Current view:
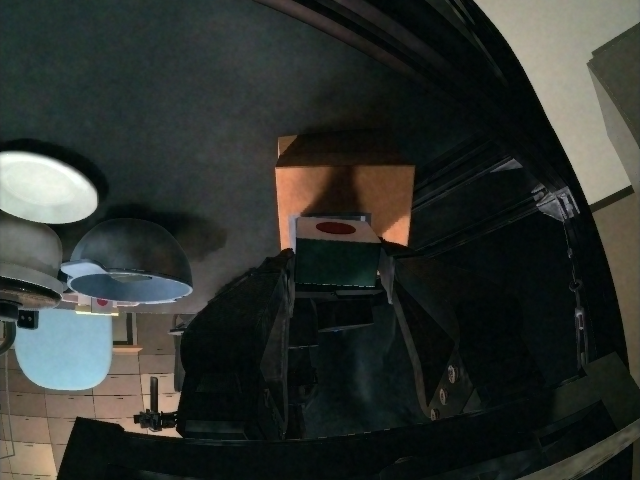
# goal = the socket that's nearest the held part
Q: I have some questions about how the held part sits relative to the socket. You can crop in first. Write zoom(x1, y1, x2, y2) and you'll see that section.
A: zoom(250, 170, 390, 310)
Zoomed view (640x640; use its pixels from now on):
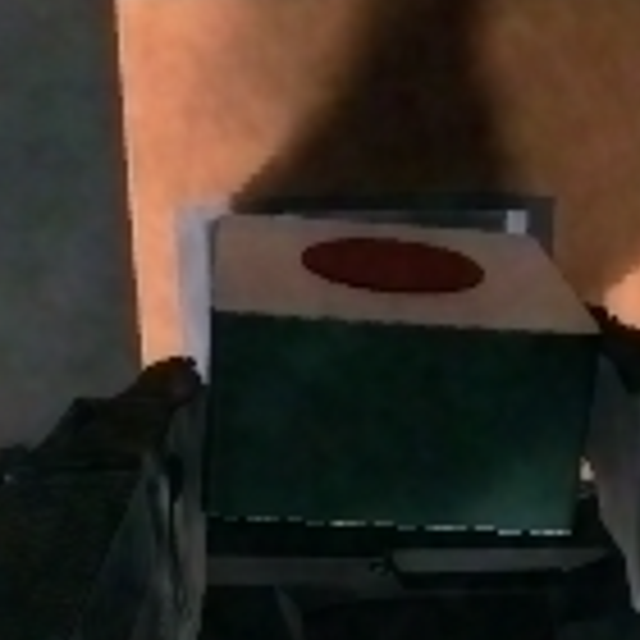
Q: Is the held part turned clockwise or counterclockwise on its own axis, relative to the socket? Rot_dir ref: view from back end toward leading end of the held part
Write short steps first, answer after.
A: Across its leading end, its midline runs from [212, 299] to [522, 318]
Matched to the socket, that would run from [211, 314] to [523, 303]
So it's rolled about 6° clockwise
Answer: clockwise
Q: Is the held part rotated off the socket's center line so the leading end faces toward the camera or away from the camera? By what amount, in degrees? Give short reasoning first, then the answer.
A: If it were straight, the held part would be seen about 27° from end-on
It's seen about 18° from end-on
Its back end leans 27 - 18 = 9° toward the camera, so its leading end points away from the camera
Answer: away, 9 deg
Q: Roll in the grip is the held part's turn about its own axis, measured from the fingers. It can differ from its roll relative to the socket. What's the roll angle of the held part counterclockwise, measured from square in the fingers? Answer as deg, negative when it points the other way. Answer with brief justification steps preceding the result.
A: Across its leading end, its midline runs from [212, 299] to [522, 318]
Square in the fingers, that would run from [212, 322] to [523, 295]
So it's rolled about 9° clockwise
Answer: -9
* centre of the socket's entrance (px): [366, 298]
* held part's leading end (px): [369, 308]
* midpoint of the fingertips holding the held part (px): [381, 356]
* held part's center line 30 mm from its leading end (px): [392, 404]
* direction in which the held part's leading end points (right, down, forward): [-0.04, -0.31, 0.95]
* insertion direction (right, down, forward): [-0.04, -0.46, 0.89]
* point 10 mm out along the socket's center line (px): [373, 339]
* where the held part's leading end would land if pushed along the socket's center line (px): [367, 298]
